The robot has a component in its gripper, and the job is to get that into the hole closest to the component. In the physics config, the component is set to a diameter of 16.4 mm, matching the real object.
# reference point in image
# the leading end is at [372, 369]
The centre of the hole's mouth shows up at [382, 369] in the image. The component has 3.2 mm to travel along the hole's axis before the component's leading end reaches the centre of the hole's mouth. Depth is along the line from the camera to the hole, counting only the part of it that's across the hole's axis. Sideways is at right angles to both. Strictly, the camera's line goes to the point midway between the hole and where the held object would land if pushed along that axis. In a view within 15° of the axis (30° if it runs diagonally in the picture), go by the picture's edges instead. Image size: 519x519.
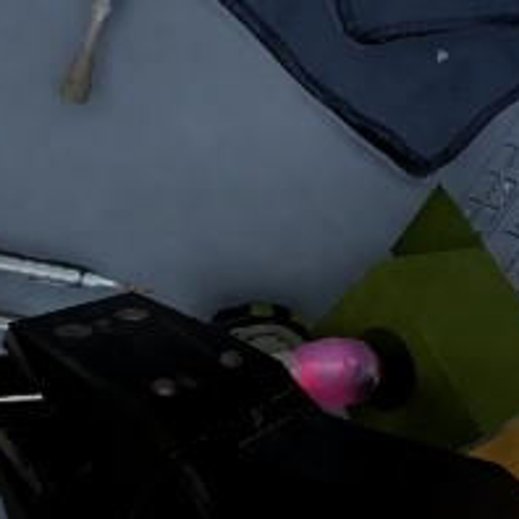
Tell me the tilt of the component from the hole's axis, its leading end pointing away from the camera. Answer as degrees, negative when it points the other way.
-5
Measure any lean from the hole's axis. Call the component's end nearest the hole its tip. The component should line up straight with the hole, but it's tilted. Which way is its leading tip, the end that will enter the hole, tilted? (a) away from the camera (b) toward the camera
b
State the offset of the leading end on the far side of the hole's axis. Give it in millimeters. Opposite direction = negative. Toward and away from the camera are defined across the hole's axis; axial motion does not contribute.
0
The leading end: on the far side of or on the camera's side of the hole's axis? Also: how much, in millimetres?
0 mm
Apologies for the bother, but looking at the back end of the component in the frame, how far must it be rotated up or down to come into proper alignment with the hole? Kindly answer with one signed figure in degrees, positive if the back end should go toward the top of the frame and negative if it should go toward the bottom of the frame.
-10°
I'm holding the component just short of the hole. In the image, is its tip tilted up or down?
Down
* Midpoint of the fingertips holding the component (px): [65, 350]
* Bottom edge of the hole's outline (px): [395, 412]
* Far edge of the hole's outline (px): [353, 378]
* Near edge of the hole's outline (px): [413, 359]
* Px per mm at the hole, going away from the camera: 2.8
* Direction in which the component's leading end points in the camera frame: [0.79, 0.15, 0.60]
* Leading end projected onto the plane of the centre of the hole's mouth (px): [380, 366]
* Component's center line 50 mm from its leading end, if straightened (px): [210, 421]
